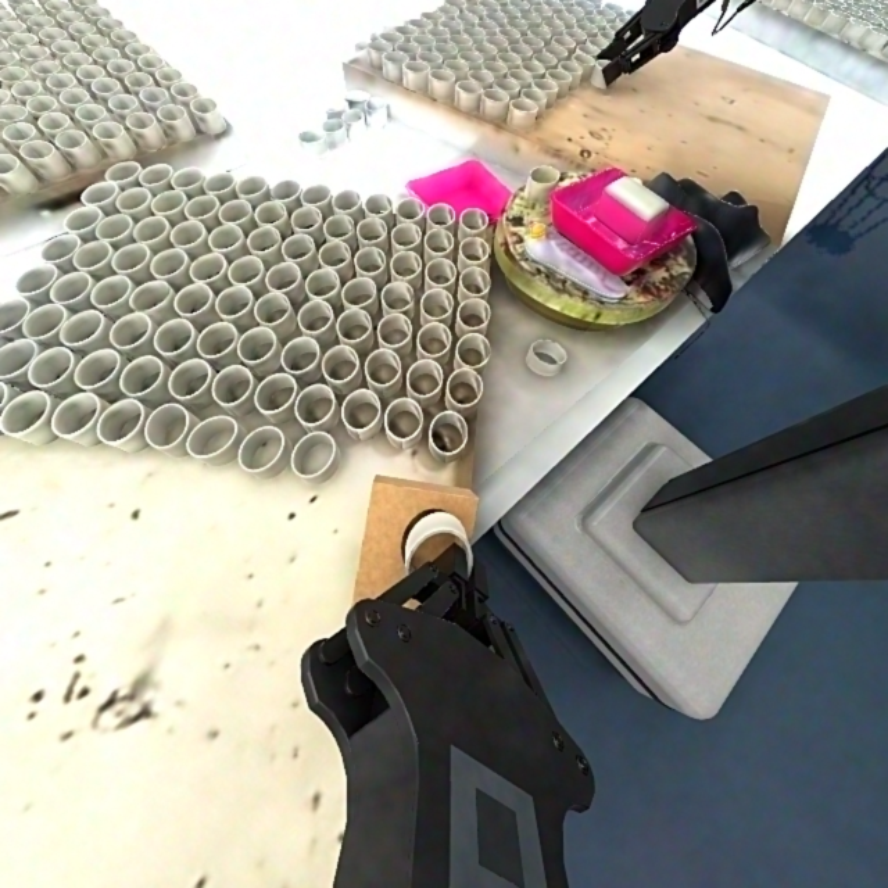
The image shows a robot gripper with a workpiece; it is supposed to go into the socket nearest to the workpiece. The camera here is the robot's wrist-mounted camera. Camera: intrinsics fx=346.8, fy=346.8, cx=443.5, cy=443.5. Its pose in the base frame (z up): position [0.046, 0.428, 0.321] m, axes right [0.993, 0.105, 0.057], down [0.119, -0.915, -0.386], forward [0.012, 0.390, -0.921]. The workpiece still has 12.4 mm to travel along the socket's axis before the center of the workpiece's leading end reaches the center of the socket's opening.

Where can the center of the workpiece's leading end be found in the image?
(435, 546)
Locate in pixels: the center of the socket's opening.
(430, 543)
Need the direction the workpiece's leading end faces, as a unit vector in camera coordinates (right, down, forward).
[-0.10, -0.20, 0.97]
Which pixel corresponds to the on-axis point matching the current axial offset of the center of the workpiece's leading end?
(432, 552)
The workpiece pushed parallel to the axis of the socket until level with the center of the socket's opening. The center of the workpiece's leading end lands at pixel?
(433, 537)
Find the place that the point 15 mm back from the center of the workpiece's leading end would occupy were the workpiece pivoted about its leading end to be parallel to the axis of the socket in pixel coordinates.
(439, 558)
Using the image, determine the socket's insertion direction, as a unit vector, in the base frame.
[-0.13, 0.42, -0.90]
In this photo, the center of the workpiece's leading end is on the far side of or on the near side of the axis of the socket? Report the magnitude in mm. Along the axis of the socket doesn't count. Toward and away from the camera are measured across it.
Near side, 2.2 mm
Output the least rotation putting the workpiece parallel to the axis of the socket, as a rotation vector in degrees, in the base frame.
[-8, 0, 1]
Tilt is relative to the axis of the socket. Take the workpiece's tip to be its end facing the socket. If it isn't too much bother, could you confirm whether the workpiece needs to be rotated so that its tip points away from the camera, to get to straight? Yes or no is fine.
Yes
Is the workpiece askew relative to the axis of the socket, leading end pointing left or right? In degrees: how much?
Right, 4 degrees
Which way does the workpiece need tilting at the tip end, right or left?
Left
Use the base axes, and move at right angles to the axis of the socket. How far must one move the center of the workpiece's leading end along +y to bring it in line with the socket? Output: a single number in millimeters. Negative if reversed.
-2.6
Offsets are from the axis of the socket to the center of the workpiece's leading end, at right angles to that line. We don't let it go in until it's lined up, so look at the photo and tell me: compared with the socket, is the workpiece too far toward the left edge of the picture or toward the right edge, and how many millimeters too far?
Toward the right edge, 2.0 mm
